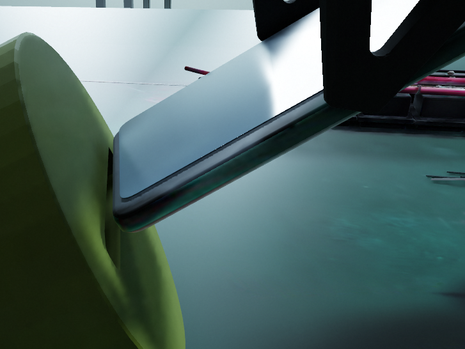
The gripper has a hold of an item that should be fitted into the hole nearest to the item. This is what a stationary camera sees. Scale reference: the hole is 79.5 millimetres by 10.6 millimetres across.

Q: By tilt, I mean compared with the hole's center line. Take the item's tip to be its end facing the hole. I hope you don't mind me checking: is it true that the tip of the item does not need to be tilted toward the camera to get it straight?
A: No
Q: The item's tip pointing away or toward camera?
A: away
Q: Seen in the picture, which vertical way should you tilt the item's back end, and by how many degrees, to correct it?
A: Down, 5°
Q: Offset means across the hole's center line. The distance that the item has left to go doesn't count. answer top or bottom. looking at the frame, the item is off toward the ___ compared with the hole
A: top
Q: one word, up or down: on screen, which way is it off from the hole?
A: up
